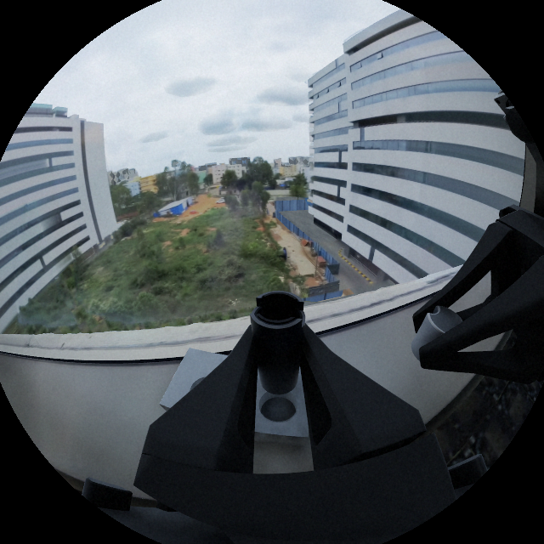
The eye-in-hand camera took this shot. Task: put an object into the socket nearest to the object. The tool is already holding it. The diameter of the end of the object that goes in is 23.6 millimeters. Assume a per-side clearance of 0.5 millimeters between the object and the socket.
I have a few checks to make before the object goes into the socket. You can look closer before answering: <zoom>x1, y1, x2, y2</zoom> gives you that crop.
<zoom>180, 260, 370, 450</zoom>
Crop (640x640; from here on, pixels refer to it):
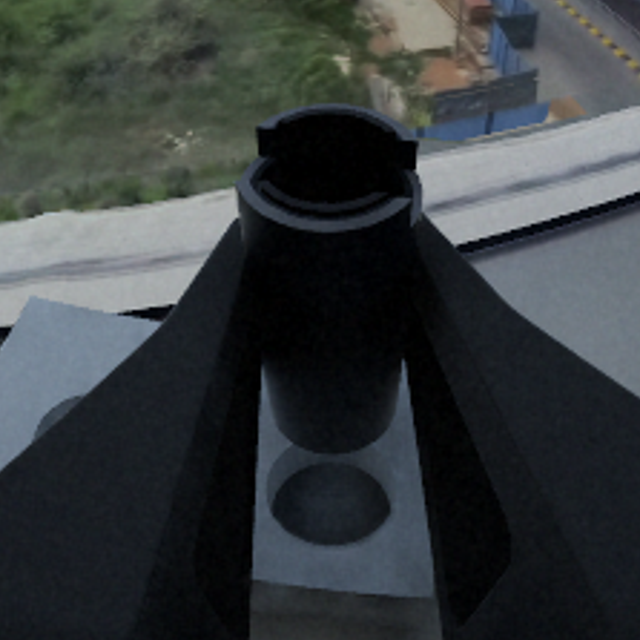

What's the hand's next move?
Move the object 13 mm closer to the camera. Then slide it straight in.

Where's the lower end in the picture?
[333, 400]

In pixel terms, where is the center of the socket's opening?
[331, 487]

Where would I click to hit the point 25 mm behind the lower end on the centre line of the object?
[332, 326]

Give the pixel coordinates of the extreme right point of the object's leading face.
[397, 399]

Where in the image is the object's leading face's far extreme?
[333, 349]

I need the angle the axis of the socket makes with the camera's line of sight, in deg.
22

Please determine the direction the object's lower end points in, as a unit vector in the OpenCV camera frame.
[0.03, 0.85, 0.52]

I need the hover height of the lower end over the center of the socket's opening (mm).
13

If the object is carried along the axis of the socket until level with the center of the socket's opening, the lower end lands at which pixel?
[332, 431]
